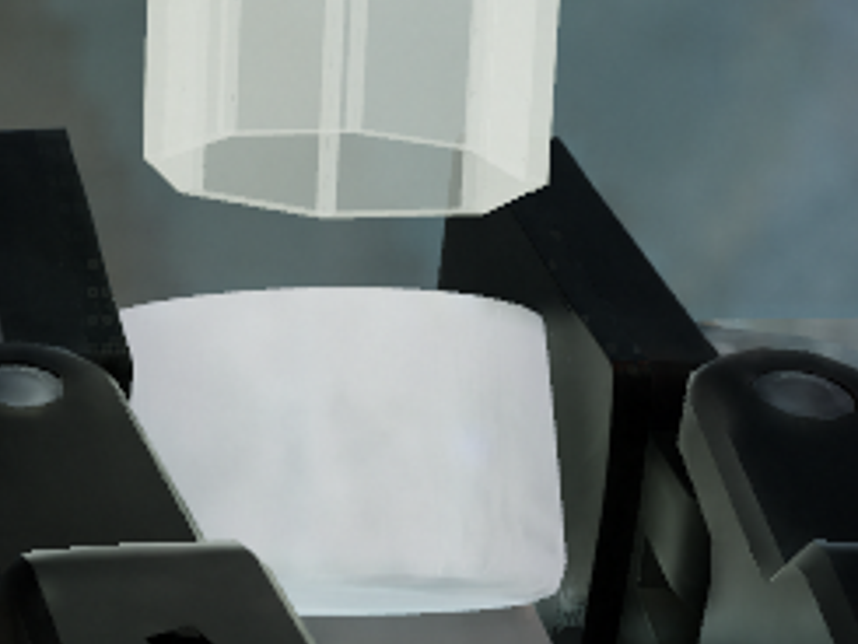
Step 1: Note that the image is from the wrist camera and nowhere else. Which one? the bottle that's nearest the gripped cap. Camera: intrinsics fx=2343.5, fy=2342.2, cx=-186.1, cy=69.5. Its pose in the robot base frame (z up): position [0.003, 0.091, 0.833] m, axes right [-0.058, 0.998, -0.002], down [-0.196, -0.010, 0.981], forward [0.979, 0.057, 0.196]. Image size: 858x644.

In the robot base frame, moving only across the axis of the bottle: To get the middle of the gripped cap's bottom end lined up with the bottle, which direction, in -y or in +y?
+y
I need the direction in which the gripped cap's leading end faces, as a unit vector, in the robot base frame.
[0.47, 0.03, -0.88]
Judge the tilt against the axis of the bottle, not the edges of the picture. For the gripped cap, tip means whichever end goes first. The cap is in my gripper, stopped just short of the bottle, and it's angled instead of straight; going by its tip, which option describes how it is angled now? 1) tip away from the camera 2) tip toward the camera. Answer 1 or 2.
1
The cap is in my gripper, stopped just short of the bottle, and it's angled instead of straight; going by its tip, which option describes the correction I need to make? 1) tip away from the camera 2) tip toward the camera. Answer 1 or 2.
2
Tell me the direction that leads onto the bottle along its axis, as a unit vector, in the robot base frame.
[0.00, 0.00, -1.00]
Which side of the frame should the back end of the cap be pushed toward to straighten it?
Left
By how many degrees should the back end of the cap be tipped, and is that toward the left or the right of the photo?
6°, toward the left.
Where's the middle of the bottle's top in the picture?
(340, 170)
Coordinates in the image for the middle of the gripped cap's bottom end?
(303, 334)
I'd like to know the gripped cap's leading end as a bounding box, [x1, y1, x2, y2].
[69, 287, 546, 373]
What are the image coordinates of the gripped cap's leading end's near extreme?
(290, 288)
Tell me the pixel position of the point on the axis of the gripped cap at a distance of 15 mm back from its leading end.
(315, 568)
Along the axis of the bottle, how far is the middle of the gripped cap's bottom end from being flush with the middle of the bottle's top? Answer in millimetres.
11.3 mm
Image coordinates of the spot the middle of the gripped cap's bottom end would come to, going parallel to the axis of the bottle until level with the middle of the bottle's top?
(310, 166)
